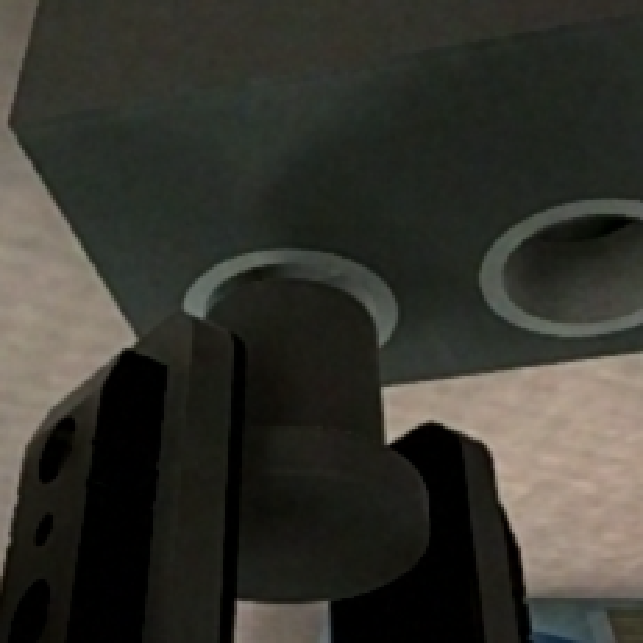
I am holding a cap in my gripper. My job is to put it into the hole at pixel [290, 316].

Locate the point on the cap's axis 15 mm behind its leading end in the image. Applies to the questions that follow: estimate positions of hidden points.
[287, 438]
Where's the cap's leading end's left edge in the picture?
[200, 325]
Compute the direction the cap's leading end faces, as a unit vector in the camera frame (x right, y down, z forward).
[-0.01, -0.69, 0.72]
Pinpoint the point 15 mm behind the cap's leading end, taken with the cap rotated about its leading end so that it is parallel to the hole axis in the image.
[286, 438]
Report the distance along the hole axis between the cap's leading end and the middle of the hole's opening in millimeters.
12.4 mm
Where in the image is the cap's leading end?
[289, 326]
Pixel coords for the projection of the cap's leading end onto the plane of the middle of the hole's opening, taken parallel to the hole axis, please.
[290, 244]
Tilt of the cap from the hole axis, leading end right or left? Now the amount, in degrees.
0°
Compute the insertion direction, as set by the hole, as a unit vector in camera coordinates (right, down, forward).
[-0.01, -0.69, 0.72]
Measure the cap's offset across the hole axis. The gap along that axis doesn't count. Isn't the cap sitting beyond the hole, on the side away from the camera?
No
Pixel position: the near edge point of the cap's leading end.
[290, 272]
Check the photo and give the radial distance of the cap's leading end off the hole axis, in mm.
15.5
